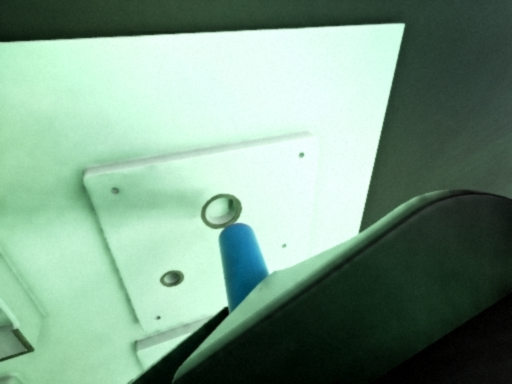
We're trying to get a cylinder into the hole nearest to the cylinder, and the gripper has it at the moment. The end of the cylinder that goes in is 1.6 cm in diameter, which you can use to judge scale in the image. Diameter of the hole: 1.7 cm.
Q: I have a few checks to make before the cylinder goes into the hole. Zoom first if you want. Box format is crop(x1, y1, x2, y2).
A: crop(170, 160, 330, 320)
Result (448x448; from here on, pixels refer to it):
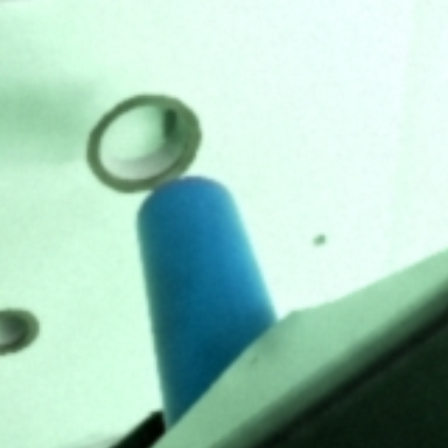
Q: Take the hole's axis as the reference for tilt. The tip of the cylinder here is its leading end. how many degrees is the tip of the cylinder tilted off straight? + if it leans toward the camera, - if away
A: -9°
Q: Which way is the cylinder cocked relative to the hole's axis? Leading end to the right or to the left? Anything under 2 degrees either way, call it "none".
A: Right
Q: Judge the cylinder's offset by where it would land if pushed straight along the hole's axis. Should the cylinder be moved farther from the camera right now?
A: Yes
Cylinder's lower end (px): x=187, y=218
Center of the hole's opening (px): x=145, y=145
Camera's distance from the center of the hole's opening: 15.1 cm
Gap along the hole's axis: 28.1 mm
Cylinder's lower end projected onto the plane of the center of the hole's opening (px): x=140, y=122
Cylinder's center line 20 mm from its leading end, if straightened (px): x=231, y=311
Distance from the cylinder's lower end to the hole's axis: 5.1 mm
